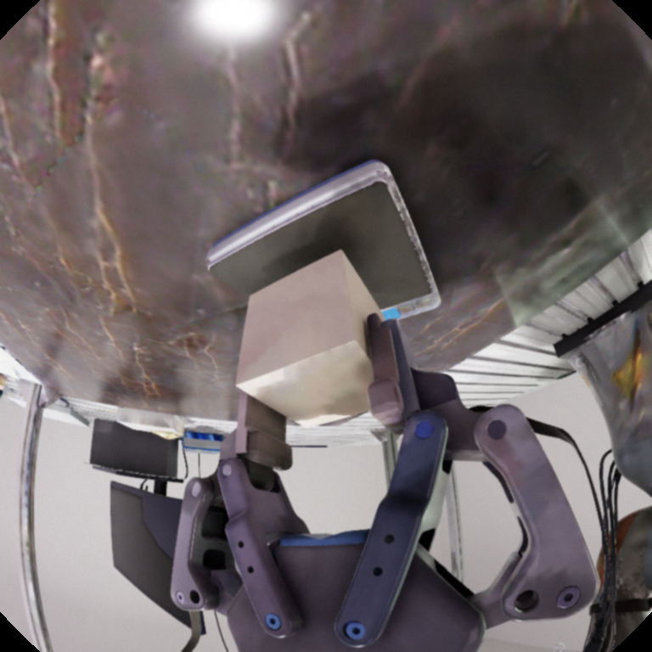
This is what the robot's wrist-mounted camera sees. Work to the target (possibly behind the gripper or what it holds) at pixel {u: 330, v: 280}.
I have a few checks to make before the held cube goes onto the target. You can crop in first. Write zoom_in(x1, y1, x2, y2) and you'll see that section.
zoom_in(130, 60, 520, 450)
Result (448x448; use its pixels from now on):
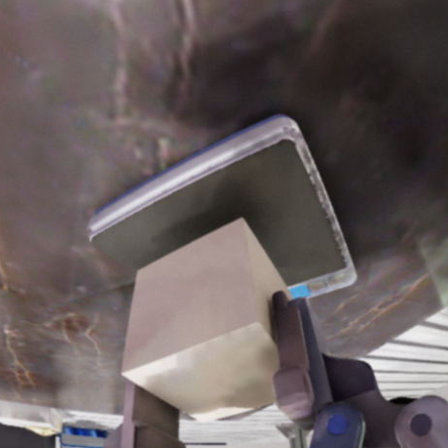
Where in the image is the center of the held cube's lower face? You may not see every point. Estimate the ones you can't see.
(218, 282)
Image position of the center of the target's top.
(230, 252)
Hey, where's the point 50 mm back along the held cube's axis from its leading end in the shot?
(224, 385)
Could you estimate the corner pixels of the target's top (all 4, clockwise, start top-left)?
(85, 239), (293, 135), (349, 268), (196, 318)
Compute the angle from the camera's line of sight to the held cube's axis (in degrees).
45 degrees
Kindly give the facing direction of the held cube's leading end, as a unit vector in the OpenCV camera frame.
[-0.05, -0.75, 0.66]
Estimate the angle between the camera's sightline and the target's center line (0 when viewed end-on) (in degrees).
52 degrees
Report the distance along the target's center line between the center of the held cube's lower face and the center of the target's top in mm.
20.5 mm
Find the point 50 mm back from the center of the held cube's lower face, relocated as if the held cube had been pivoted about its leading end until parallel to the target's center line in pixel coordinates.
(225, 395)
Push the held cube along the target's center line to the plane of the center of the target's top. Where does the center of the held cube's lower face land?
(215, 246)
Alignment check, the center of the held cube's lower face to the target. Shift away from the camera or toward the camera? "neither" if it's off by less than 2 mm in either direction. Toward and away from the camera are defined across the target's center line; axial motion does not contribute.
away
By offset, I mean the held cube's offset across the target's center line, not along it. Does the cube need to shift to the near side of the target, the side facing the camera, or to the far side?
far
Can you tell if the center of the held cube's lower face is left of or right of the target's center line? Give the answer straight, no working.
left
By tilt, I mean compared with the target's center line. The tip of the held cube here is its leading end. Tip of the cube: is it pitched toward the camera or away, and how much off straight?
Away, 12°
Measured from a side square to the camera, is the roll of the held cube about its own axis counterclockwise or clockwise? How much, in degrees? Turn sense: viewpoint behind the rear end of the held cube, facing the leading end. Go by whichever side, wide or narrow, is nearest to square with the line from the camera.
counterclockwise, 28 degrees
